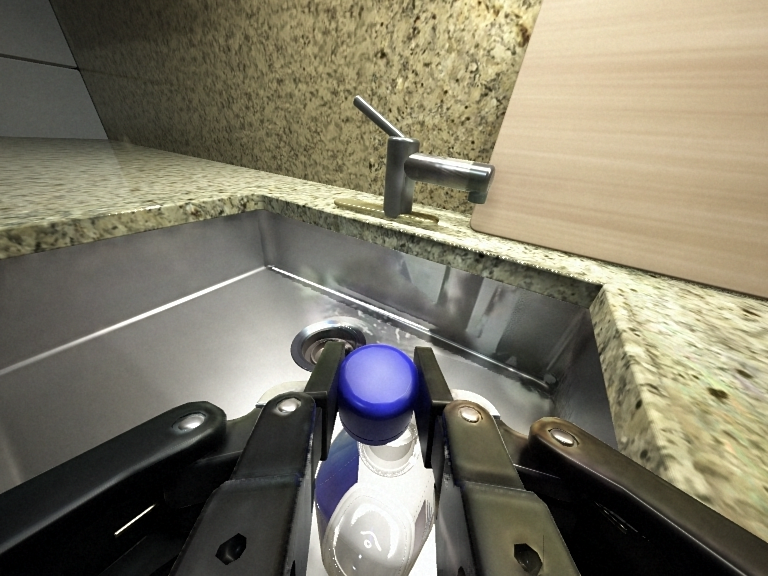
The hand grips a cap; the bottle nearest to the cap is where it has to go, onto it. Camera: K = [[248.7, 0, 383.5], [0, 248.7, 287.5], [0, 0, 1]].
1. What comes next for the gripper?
Swing the cap's tail end 4 deg further from the camera, pivoting on its bottom. Shift the cap 7.9 mm to the right and 4.6 mm further from the camera. Then guide it straight on.
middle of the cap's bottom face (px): (375, 405)
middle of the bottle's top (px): (393, 415)
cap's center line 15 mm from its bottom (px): (377, 384)
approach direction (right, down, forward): [-0.08, 0.85, 0.52]
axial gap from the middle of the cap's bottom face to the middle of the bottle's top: 11.9 mm
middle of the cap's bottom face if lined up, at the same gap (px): (396, 398)
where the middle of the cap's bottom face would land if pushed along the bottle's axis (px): (374, 422)
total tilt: 4 deg
